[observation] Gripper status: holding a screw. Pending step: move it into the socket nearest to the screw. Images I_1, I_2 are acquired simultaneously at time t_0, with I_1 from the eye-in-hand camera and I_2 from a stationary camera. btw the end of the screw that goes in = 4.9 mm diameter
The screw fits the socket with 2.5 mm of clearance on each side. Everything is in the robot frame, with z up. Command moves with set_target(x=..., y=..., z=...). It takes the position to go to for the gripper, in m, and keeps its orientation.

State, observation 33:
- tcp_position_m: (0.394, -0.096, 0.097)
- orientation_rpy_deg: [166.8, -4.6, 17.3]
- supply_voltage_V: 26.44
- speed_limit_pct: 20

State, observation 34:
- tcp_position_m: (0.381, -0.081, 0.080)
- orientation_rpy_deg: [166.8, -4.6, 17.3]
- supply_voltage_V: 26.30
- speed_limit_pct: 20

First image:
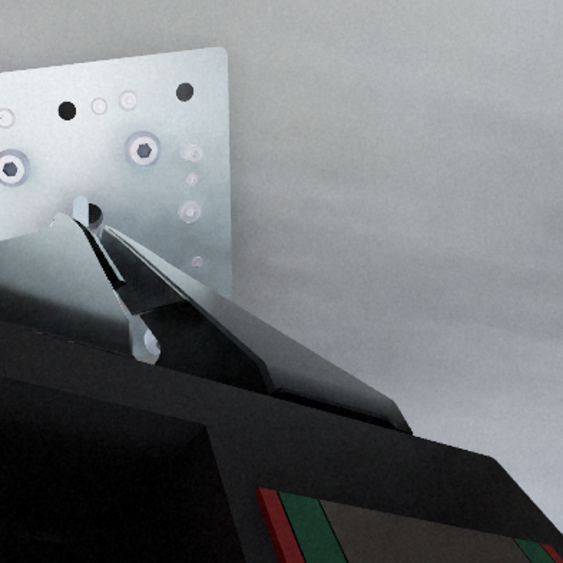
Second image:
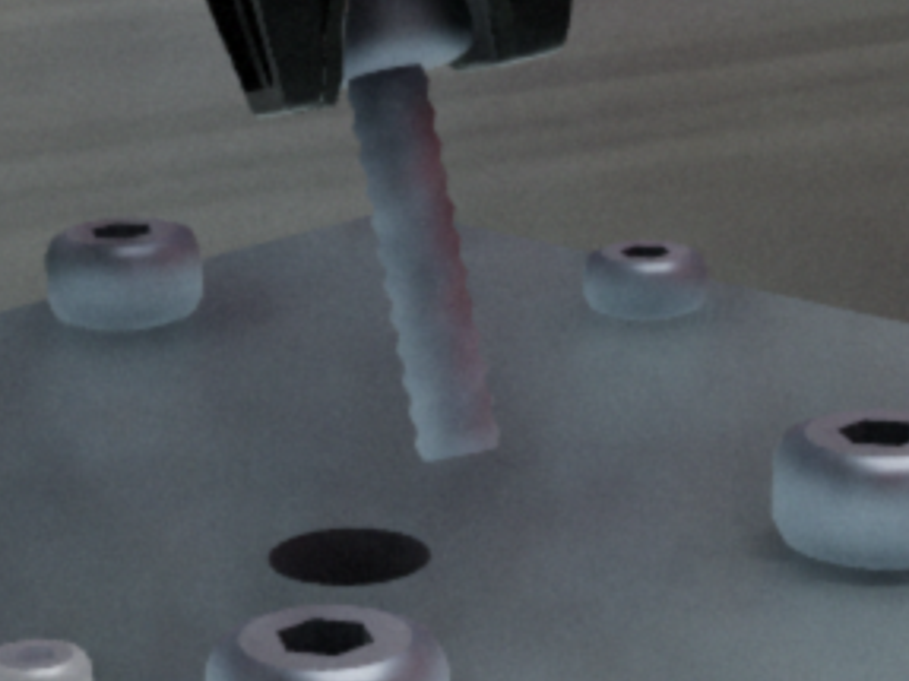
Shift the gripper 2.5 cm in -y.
set_target(x=0.381, y=-0.106, z=0.080)

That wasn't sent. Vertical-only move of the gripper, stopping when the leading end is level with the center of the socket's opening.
set_target(x=0.381, y=-0.081, z=0.072)
